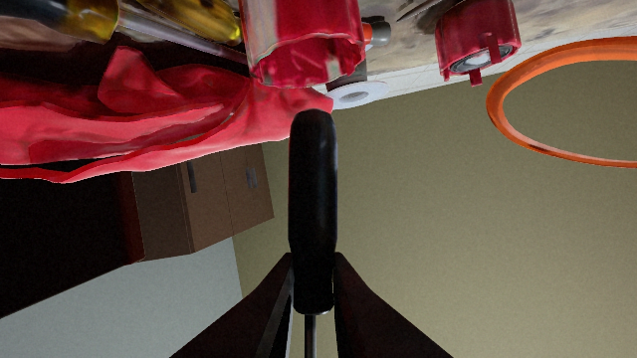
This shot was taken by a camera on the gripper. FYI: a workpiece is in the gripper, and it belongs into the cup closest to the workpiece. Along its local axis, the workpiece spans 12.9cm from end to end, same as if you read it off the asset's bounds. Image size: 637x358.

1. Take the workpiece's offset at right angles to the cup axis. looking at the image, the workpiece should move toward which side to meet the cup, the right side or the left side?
the right side
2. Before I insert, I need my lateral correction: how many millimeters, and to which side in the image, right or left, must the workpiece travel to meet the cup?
1.8 mm, right
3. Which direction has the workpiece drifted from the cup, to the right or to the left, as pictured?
It has drifted to the left.
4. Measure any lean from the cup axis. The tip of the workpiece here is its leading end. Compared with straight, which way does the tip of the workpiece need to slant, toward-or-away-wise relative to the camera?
Toward the camera
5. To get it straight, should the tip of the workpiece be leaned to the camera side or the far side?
Lean it 6° to the camera side.
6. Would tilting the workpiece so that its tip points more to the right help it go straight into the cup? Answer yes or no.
no
